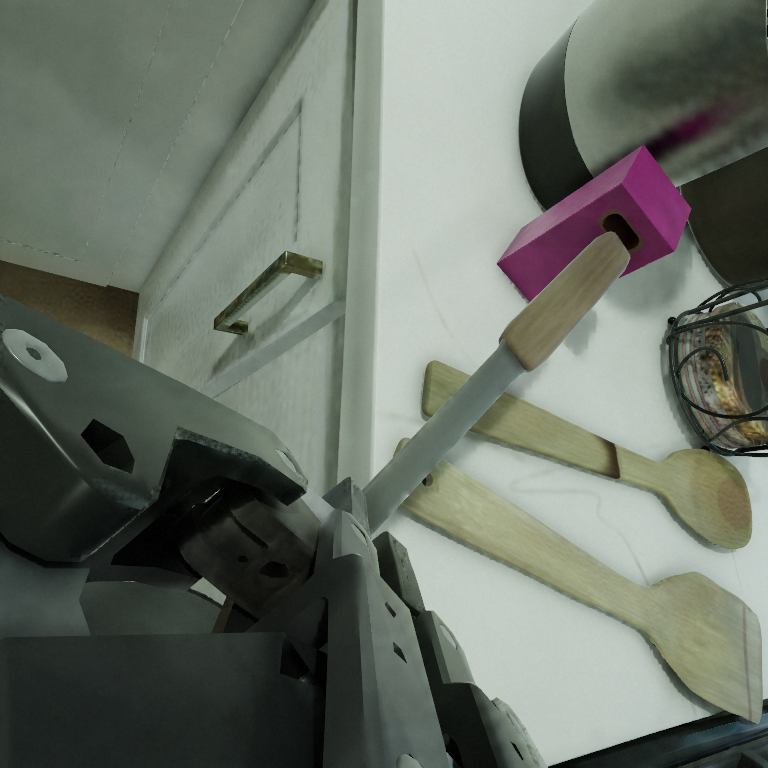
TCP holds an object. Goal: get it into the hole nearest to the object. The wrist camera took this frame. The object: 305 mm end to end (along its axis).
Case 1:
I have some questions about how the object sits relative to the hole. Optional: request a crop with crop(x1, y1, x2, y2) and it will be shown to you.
crop(520, 180, 730, 390)
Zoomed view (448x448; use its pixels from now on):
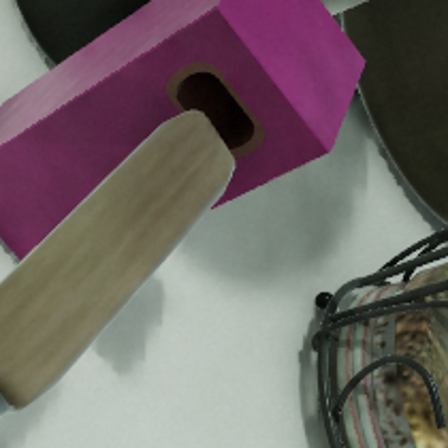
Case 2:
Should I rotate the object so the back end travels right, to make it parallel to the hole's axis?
yes
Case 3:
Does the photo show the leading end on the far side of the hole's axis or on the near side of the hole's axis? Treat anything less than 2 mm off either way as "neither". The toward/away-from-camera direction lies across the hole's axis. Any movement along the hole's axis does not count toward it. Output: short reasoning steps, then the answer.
Leading end at [208, 141], hole at [214, 111]
Gap along the axis ≈ 15.6 mm
Pushed straight in, it lands at [226, 104]
Its miss has a component of 11.1 px to the near side
Scale that way ≈ 4.14 px/mm
Offset = 11.1 / 4.14 = 2.7 mm
Answer: near side
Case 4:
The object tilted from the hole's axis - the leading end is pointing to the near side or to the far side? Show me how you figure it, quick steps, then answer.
Leading end at [208, 141]
50 mm back along its center line: [105, 249]
If it were straight, that would be at [138, 280]
The difference has a component of 12.9 px to the near side
At about 4.18 px/mm, that's 12.9 / 4.18 = 3.1 mm
Its back end leans asin(3.1 / 50) = 4° that way, so its leading end points to the far side
Answer: far side
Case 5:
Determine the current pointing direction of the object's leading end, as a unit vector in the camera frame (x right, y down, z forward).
[0.63, -0.55, 0.55]
